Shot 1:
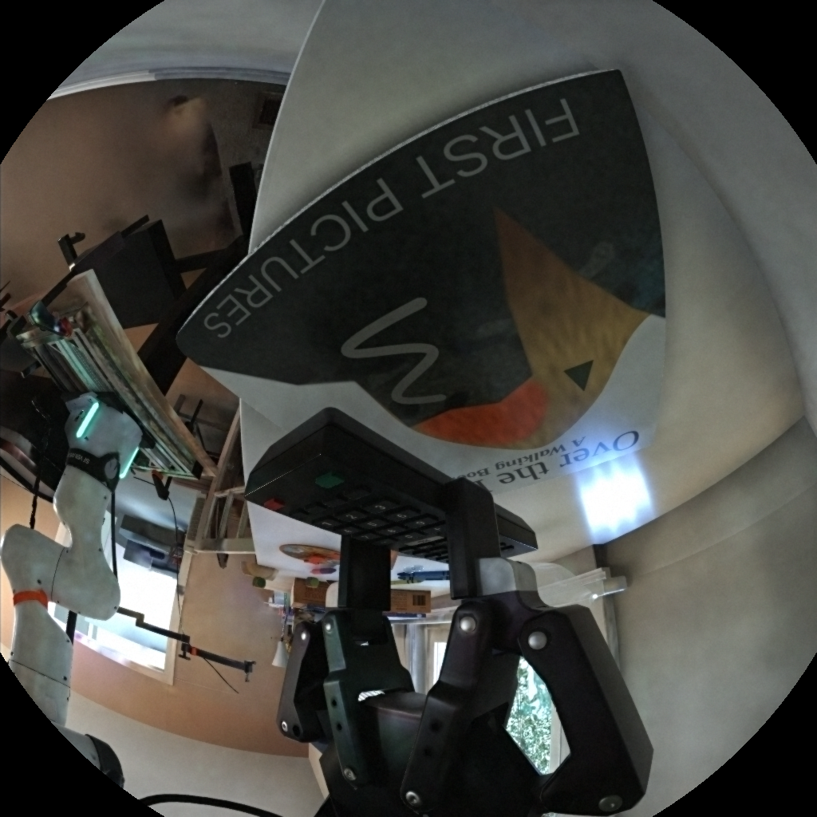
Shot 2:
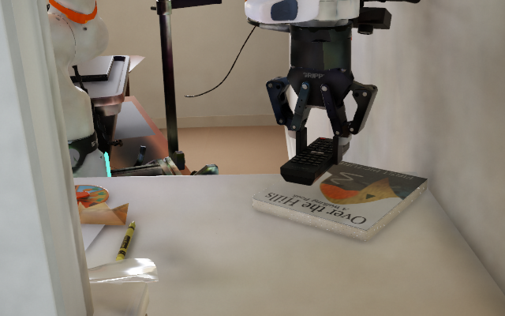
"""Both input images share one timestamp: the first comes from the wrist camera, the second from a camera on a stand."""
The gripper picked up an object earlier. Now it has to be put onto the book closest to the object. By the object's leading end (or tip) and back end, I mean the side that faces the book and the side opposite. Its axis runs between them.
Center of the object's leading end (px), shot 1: (424, 494)
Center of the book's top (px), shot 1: (476, 403)
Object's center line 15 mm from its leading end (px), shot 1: (425, 529)
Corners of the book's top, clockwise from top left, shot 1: (168, 342), (621, 67), (653, 444), (414, 514)
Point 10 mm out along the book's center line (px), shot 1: (479, 424)
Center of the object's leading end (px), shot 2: (316, 167)
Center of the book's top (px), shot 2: (341, 187)
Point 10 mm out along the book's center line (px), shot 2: (341, 180)
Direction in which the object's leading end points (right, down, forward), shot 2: [0.02, 0.94, 0.35]
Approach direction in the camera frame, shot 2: [0.03, 0.94, 0.34]
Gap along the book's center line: 26.0 mm
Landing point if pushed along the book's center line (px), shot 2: (316, 185)
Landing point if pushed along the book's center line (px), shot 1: (423, 440)

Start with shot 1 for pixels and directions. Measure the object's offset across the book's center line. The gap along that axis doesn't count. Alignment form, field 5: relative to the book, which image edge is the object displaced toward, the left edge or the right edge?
Left edge

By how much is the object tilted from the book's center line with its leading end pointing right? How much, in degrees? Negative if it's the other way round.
-1

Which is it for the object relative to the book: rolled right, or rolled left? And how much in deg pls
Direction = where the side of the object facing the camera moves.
9 degrees left

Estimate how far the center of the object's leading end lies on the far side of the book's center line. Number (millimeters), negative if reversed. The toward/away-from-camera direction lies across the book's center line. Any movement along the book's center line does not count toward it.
23.0
